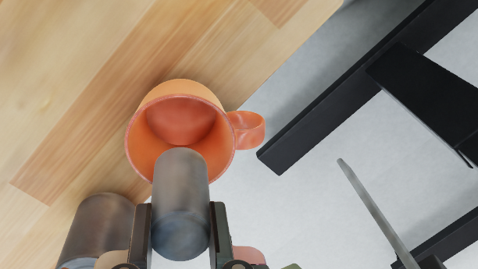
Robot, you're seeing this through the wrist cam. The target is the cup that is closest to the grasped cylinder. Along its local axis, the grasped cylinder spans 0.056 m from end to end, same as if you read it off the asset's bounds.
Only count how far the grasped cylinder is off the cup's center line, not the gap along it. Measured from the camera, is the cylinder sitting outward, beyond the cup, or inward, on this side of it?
Outward
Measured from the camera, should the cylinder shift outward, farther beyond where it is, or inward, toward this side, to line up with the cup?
Inward
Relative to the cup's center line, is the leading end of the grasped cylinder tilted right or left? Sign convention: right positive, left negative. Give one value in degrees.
0
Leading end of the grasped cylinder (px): (180, 169)
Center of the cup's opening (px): (180, 146)
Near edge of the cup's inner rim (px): (181, 97)
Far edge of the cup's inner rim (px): (179, 189)
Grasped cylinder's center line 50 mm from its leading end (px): (180, 233)
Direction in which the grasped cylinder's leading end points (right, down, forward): [-0.05, -0.51, 0.86]
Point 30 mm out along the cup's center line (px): (179, 178)
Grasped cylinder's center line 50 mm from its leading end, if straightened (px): (179, 231)
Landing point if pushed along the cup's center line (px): (180, 166)
